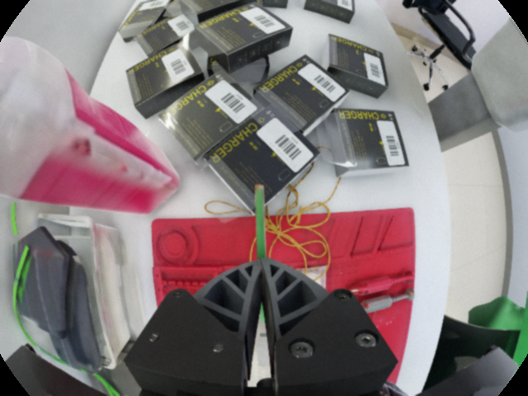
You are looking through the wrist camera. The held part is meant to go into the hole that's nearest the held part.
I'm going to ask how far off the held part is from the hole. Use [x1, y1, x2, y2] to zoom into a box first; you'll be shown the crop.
[220, 280, 320, 380]
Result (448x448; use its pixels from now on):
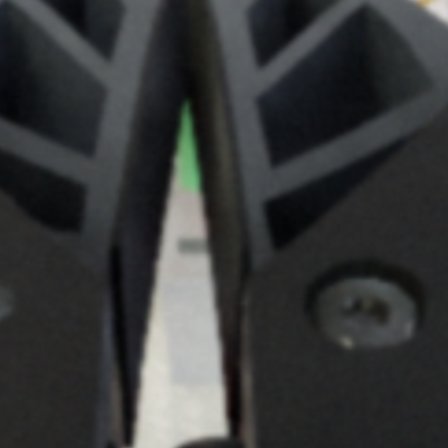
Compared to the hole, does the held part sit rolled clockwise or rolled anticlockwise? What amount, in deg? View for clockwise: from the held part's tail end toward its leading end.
Can't tell exactly from this view: somewhere between 28° clockwise and 1° anticlockwise. A closer look or another angle would help.
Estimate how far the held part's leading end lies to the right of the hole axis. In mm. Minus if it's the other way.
-0.1
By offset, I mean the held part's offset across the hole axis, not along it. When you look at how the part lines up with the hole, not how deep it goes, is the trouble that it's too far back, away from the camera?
Yes
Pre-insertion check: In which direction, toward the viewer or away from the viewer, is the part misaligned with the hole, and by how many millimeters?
Away from the viewer, 8.9 mm
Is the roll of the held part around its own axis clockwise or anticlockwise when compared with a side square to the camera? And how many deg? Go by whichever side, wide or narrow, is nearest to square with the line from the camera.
Hard to tell from this view: somewhere between 22° clockwise and 6° anticlockwise. A closer look or another angle would help.
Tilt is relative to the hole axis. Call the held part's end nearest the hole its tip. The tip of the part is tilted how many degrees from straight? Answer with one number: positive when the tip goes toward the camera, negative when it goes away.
-5°
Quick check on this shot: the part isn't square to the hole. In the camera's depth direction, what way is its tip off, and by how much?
Away from the camera, 5°
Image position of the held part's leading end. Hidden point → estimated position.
(196, 189)
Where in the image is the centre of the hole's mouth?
(198, 246)
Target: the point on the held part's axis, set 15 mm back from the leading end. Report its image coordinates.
(194, 153)
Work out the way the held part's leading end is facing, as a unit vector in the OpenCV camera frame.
[0.02, 0.86, 0.50]
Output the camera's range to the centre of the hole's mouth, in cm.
18.5 cm
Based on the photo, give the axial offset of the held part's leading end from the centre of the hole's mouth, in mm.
6.8 mm
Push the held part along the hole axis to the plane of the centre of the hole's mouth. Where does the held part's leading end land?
(197, 207)
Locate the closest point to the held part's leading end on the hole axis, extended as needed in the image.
(198, 229)
